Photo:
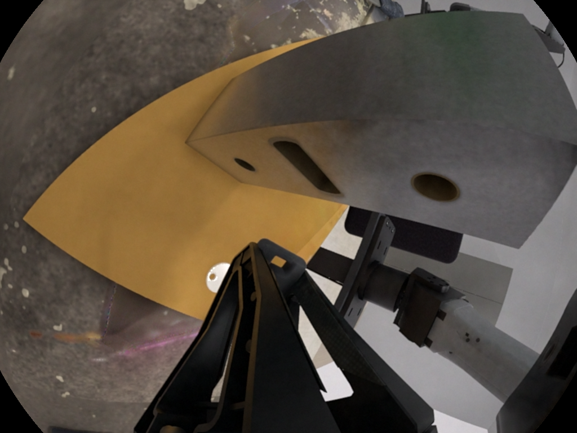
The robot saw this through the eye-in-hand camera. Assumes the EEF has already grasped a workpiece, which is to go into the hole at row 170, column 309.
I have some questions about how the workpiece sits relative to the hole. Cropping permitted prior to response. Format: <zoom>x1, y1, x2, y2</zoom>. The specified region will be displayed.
<zoom>170, 120, 390, 340</zoom>
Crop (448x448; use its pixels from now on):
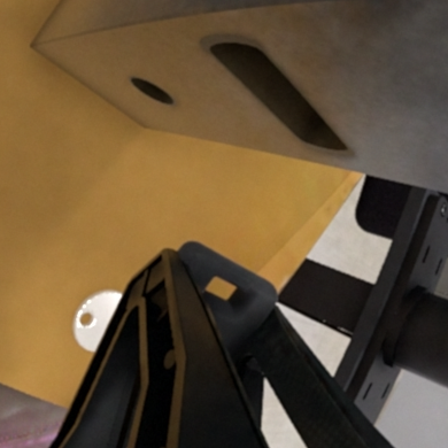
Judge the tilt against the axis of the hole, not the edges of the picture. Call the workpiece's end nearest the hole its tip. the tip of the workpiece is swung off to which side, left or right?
right
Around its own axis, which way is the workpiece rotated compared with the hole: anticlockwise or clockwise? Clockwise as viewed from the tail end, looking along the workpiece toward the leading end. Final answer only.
anticlockwise
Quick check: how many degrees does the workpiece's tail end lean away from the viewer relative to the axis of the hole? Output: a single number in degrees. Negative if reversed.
14
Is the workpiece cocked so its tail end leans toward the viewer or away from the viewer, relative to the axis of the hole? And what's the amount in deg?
away, 14 deg
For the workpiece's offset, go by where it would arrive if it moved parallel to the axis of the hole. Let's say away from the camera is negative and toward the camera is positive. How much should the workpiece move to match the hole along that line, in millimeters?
+17.3 mm
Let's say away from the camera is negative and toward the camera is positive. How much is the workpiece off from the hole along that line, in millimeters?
-17.3 mm
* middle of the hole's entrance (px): x=283, y=102
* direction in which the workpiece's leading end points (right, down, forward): [0.59, -0.80, -0.09]
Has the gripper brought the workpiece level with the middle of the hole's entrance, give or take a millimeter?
no
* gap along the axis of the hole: 27.5 mm
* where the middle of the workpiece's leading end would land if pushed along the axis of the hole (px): x=298, y=144
